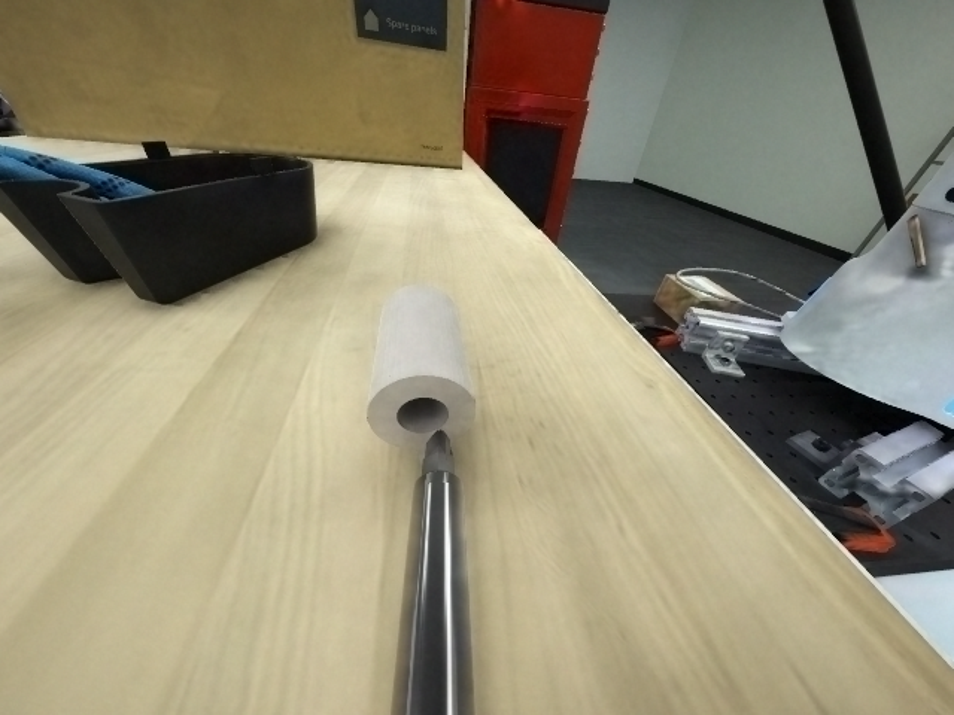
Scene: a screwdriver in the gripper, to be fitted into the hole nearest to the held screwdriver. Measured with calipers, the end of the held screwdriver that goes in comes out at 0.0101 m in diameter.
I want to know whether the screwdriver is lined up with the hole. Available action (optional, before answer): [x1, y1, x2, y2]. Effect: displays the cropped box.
[310, 350, 520, 560]
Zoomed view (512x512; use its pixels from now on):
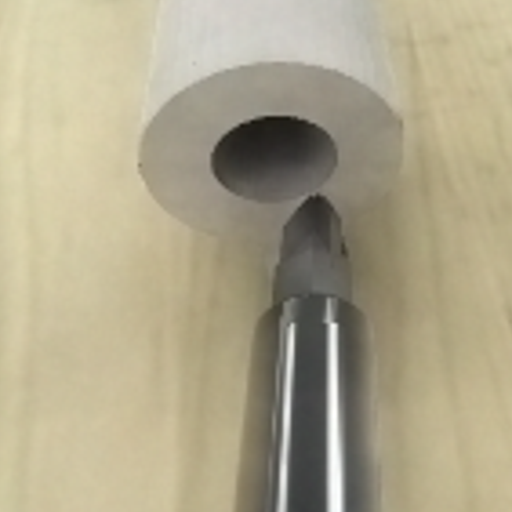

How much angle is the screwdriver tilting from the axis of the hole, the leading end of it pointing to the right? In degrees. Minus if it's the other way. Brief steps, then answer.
Leading end at [315, 202]
20 mm back along its center line: [311, 390]
If it were straight, that would be at [331, 404]
The difference has a component of 19.5 px to the left
At about 13.1 px/mm, that's 19.5 / 13.1 = 1.5 mm
Its back end leans asin(1.5 / 20) = 4° that way, so its leading end points to the right
So: 4

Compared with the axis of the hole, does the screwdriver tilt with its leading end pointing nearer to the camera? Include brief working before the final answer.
Leading end at [315, 202]
20 mm back along its center line: [311, 390]
If it were straight, that would be at [331, 404]
The difference has a component of 14.3 px nearer to the camera
At about 6.59 px/mm, that's 14.3 / 6.59 = 2.2 mm
Its back end leans asin(2.2 / 20) = 6° that way, so its leading end points further from the camera
So: no

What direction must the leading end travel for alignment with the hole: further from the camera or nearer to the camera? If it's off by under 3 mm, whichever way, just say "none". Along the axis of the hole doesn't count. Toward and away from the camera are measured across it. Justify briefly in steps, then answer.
Leading end at [315, 202], hole at [275, 161]
Gap along the axis ≈ 4.0 mm
Pushed straight in, it lands at [313, 171]
Its miss has a component of 13.7 px further from the camera
Scale that way ≈ 6.81 px/mm
Offset = 13.7 / 6.81 = 2.0 mm
So: none

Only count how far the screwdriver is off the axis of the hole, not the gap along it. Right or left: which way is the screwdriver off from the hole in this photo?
It's off to the right.

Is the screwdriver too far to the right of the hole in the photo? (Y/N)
Y
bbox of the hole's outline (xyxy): [211, 115, 337, 202]
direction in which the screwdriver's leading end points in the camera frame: [-0.08, -0.52, 0.85]
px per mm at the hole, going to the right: 10.2
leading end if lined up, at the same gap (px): [276, 192]
